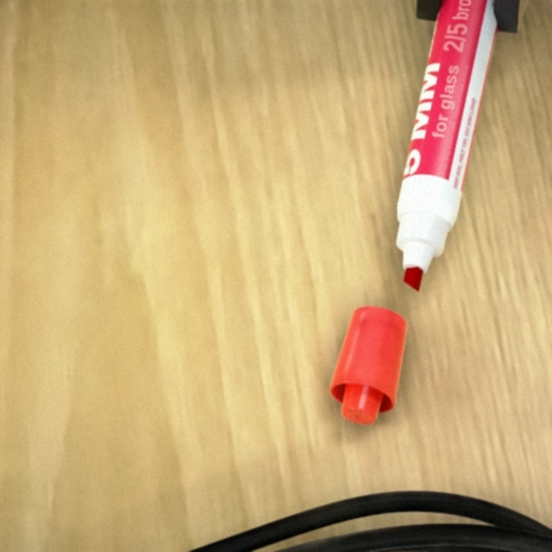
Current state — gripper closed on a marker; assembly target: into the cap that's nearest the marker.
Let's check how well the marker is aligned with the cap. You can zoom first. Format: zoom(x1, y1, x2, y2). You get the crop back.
zoom(320, 170, 510, 360)
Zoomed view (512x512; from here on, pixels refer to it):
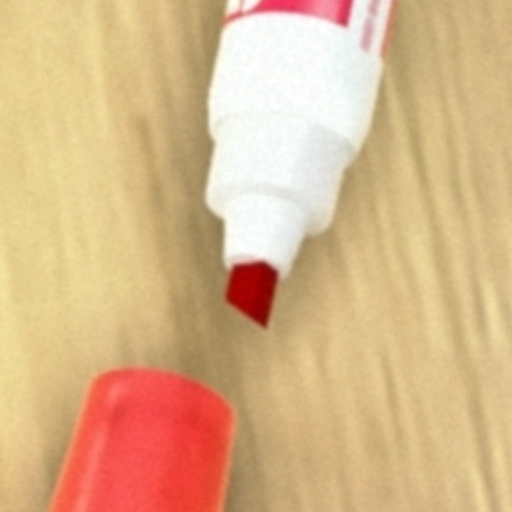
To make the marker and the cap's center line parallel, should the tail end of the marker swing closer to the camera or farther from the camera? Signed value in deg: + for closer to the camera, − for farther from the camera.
-3
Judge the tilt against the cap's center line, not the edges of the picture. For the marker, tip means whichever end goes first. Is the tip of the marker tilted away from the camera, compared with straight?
Yes
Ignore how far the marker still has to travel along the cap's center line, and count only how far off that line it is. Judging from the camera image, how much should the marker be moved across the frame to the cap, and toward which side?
6.7 mm toward the left
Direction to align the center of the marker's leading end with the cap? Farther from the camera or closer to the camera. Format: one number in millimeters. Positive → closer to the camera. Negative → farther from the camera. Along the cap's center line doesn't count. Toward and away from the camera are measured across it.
-8.3
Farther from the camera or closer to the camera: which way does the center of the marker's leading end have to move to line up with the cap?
farther
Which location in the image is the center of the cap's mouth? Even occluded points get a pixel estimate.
(162, 403)
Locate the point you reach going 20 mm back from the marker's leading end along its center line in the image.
(287, 146)
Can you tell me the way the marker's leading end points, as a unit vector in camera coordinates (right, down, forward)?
[-0.22, 0.90, -0.37]
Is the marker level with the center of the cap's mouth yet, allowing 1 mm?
no
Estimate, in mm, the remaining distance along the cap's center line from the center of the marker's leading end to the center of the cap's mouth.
6.4 mm
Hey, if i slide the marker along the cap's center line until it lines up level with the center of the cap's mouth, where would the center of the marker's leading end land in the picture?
(236, 384)
